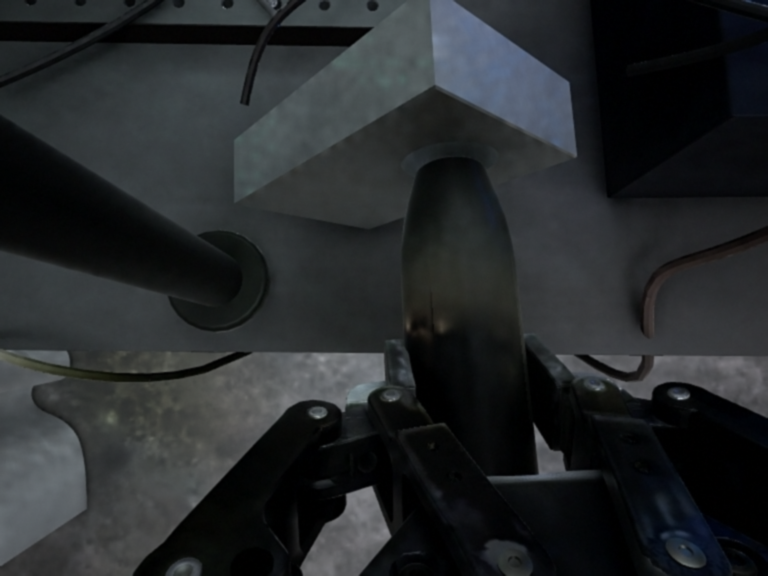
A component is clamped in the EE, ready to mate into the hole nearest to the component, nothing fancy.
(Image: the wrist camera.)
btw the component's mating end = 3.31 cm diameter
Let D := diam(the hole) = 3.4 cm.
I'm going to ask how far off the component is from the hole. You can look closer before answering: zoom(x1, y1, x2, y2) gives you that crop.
zoom(220, 60, 680, 520)
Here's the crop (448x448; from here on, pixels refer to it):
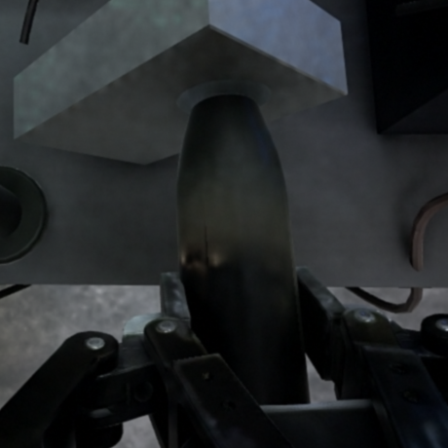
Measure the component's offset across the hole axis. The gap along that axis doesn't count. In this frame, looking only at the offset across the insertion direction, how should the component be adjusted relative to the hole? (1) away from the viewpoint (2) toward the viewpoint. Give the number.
2
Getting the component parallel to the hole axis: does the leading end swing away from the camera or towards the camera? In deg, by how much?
5° towards
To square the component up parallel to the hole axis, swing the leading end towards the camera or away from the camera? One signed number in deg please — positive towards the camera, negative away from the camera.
5
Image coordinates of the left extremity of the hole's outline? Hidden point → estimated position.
[176, 104]
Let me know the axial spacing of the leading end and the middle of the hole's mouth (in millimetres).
2.2
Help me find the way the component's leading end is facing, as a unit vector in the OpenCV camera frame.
[-0.04, -0.97, 0.22]
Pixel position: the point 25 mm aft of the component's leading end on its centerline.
[228, 172]
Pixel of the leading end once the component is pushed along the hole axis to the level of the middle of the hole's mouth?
[223, 101]
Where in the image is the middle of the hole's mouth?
[223, 99]
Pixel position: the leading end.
[223, 107]
